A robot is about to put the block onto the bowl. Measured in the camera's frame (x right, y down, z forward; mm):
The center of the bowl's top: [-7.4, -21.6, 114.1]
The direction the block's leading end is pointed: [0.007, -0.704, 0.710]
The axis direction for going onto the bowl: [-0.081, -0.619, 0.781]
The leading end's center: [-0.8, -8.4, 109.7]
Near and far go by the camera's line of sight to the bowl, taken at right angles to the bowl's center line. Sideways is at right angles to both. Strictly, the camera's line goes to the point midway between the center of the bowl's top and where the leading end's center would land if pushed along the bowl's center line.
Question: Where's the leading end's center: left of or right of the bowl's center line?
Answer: Right
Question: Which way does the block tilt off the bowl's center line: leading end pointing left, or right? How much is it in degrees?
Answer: 5 deg right
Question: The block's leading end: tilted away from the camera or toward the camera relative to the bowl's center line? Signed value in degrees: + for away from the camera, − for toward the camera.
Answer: -6
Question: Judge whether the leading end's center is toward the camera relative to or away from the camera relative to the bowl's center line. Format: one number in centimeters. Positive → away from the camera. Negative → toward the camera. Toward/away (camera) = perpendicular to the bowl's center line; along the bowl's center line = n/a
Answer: 0.80
